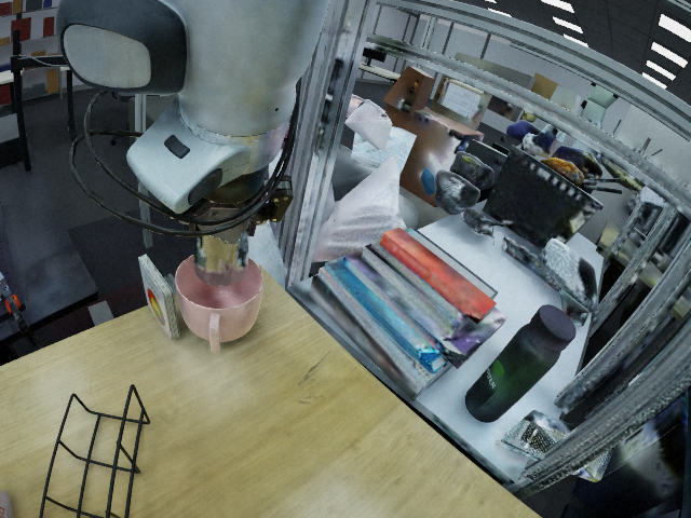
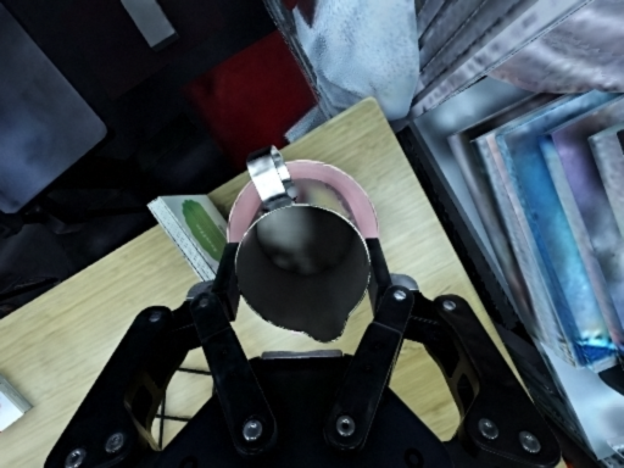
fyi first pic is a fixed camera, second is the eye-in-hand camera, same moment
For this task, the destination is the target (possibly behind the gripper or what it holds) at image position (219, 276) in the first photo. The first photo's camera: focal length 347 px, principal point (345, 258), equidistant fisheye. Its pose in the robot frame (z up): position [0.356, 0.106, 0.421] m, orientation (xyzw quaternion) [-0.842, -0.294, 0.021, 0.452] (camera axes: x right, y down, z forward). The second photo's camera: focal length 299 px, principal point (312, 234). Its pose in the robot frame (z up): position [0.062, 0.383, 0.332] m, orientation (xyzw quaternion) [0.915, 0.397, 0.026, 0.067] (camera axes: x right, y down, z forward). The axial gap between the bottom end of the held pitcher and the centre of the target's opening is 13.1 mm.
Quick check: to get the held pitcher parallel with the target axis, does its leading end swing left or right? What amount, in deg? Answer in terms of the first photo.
1 deg right

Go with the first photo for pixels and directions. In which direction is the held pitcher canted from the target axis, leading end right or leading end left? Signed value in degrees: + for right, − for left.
-1
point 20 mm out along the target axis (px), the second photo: (302, 242)
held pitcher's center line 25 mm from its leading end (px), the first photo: (220, 252)
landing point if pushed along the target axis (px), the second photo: (305, 226)
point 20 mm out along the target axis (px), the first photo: (219, 265)
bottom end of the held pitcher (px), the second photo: (305, 228)

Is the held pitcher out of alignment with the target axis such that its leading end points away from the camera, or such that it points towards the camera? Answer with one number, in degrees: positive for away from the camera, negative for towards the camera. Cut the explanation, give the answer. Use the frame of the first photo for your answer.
8

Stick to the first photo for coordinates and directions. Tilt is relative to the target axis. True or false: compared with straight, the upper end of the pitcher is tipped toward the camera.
True
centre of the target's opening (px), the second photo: (303, 238)
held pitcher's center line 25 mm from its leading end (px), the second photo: (304, 238)

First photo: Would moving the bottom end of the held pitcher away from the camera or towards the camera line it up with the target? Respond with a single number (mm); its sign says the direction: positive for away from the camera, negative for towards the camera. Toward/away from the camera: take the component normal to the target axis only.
-9.3

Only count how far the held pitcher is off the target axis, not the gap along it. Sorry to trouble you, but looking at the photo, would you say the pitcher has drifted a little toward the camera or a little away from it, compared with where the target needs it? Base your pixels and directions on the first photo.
away
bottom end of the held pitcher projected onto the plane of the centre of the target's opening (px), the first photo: (220, 271)
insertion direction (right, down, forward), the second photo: [0.01, -0.14, 0.99]
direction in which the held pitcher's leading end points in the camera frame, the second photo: [-0.01, -0.28, 0.96]
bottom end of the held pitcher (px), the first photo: (220, 264)

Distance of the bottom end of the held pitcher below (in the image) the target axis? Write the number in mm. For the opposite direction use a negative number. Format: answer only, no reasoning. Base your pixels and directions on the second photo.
-9.3

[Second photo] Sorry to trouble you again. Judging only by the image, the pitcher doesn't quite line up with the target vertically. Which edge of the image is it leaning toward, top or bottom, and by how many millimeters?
Top, 9.3 mm
